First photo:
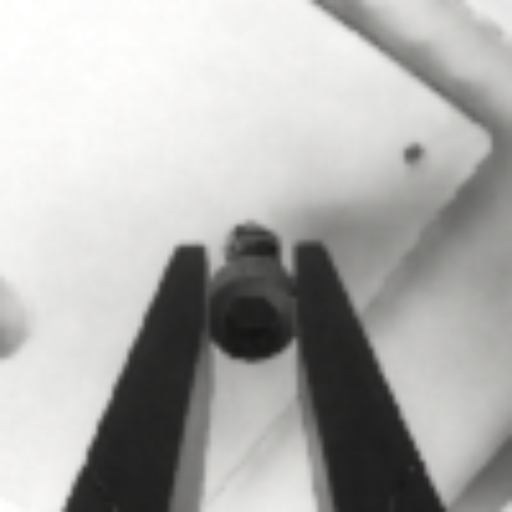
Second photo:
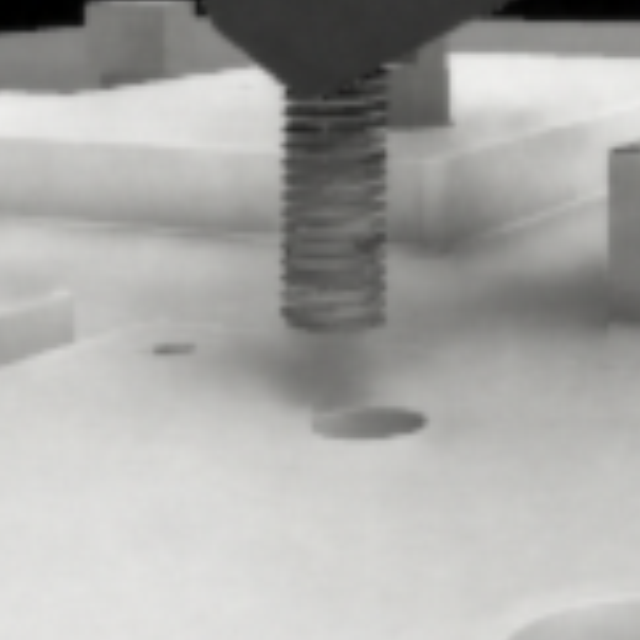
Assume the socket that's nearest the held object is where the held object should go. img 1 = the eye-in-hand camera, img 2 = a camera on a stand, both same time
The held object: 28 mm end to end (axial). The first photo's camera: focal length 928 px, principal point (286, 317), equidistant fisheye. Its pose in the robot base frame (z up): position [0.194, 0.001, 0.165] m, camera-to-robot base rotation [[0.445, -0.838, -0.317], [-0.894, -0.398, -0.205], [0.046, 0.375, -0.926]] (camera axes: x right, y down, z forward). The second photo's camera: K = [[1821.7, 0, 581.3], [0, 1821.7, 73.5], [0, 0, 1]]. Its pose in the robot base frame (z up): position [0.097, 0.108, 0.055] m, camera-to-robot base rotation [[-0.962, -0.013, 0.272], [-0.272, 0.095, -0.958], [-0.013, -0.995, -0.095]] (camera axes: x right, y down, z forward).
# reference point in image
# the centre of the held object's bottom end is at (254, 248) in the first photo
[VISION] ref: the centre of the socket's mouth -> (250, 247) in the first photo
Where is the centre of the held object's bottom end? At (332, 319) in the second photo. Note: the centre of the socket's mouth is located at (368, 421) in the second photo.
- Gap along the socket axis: 8 mm
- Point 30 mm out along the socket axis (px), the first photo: (251, 313)
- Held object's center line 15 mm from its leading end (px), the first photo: (253, 283)
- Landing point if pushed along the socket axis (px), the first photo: (254, 233)
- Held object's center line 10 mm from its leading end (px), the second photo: (334, 192)
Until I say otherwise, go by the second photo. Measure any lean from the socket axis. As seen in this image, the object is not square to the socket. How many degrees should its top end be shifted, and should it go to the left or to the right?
2 degrees, to the left
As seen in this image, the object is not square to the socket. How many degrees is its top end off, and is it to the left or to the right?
2 degrees, to the right
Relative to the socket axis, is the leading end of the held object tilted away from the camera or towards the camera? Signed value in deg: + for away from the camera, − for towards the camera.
1
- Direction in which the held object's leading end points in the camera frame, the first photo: [-0.02, -0.41, 0.91]
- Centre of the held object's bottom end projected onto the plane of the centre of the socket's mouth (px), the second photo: (335, 421)
